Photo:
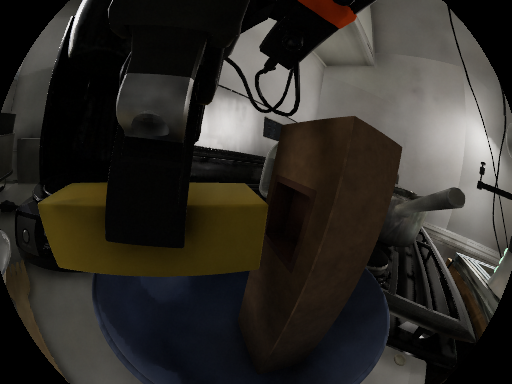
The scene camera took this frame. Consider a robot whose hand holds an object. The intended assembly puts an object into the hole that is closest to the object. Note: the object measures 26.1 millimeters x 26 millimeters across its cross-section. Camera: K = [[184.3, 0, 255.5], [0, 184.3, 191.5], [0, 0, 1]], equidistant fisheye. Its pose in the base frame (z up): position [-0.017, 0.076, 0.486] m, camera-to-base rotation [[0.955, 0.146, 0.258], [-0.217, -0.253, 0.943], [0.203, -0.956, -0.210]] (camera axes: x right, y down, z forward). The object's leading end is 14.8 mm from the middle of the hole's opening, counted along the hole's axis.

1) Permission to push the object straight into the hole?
Not yet. Swing the object's tail end 7° up in the image, pivoting on its leading end. Twist it 3° counterclockwise, as seen from its tail end. Shift the object 2.6 mm up in the image and 1.0 mm farther from the camera. Then push it straight in.

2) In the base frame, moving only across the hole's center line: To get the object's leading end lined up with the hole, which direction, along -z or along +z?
+z

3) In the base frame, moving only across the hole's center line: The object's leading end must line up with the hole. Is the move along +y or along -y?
+y

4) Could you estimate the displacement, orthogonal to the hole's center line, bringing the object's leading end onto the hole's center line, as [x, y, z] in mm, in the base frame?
[-0.2, 1.9, 2.1]

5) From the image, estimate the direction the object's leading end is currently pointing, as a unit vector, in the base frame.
[0.99, 0.13, 0.12]

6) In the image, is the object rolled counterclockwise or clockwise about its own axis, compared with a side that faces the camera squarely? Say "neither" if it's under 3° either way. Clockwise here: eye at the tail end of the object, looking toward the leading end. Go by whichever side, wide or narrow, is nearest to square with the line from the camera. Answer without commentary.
Clockwise

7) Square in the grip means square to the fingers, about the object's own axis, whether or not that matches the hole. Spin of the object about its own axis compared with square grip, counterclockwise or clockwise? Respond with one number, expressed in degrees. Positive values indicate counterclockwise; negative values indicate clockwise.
-18

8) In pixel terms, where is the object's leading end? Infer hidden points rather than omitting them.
[251, 223]

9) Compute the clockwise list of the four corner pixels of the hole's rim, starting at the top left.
[277, 181], [310, 197], [290, 264], [265, 233]

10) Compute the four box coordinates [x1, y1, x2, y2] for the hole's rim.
[265, 181, 310, 264]

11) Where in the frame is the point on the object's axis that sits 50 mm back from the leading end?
[123, 225]

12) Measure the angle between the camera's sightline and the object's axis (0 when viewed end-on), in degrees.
71°

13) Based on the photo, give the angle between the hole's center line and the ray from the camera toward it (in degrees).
60°

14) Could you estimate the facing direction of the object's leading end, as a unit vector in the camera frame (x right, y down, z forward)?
[0.94, 0.00, 0.35]

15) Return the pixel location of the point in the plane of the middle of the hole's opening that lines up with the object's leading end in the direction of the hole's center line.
[284, 225]

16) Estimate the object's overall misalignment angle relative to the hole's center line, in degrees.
7°
